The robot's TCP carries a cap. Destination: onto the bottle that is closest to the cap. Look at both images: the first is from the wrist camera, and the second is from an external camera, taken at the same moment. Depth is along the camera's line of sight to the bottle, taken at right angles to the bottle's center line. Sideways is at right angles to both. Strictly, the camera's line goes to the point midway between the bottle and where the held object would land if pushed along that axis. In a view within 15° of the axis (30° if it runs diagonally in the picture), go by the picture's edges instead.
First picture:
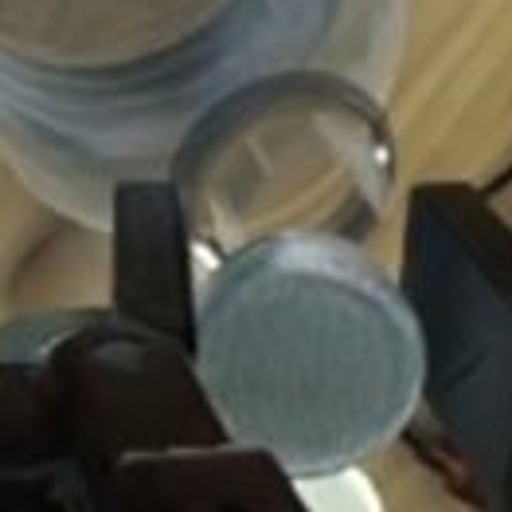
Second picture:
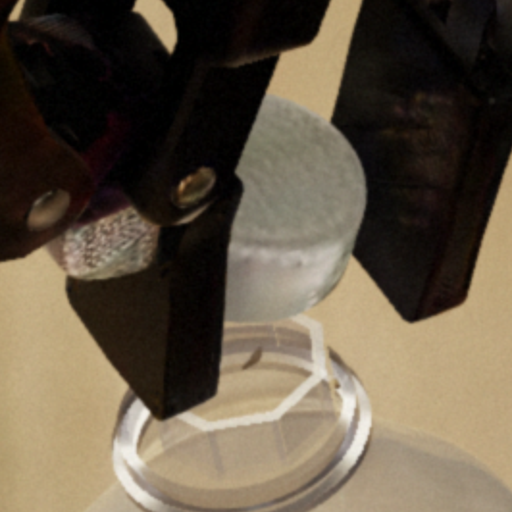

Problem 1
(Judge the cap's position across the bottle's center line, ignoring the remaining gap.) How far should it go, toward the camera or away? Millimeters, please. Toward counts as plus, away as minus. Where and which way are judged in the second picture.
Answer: +7.9 mm

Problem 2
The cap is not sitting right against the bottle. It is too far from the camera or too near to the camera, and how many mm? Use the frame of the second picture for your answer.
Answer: Too far from the camera, by 7.9 mm.

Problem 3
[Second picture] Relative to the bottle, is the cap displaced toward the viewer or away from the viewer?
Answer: Away from the viewer

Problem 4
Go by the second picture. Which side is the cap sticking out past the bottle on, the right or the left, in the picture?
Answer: right

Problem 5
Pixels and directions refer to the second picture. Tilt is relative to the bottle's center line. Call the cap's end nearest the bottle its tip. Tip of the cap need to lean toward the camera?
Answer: Yes

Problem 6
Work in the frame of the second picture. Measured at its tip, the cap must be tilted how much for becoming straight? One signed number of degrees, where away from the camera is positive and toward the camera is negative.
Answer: -9°

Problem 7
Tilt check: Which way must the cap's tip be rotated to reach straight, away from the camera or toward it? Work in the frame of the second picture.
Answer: The tip must be rotated 9° toward the camera.

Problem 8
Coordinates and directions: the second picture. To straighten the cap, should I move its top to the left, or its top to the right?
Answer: Top to the left

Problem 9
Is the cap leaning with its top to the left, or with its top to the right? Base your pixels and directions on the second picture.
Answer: Top to the right

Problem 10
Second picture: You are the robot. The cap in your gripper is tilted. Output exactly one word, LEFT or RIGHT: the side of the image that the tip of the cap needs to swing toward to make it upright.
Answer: RIGHT
